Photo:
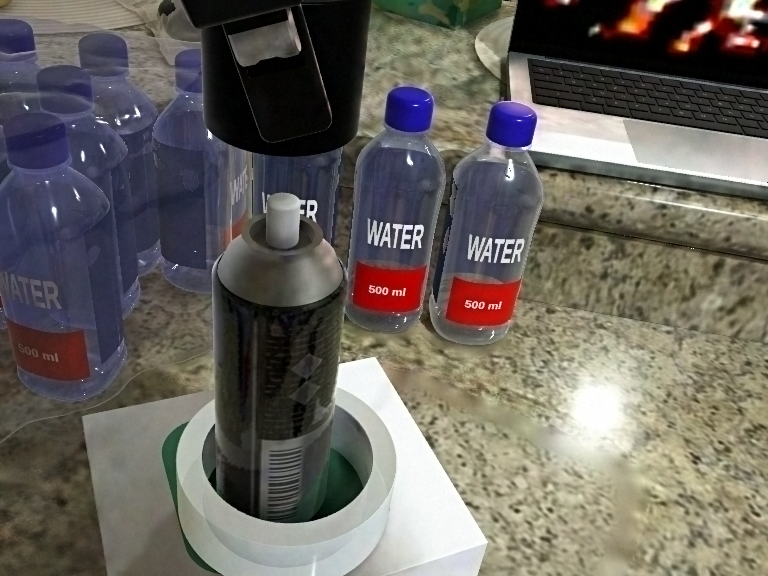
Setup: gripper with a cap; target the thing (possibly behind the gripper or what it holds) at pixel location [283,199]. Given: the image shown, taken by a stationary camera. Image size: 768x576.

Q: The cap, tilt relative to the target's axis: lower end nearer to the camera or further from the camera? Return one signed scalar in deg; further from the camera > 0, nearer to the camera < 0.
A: 2
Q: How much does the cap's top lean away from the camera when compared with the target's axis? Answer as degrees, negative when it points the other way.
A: -2
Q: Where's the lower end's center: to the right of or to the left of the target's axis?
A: left
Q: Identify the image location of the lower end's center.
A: (281, 119)
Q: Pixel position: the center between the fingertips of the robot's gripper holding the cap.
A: (301, 100)
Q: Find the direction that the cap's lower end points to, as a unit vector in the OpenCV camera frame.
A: [-0.12, 0.78, 0.61]
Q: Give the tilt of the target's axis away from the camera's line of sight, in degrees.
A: 60
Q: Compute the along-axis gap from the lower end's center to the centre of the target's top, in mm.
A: 30
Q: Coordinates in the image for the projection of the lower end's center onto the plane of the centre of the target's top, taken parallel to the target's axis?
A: (279, 198)
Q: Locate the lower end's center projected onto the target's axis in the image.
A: (287, 120)
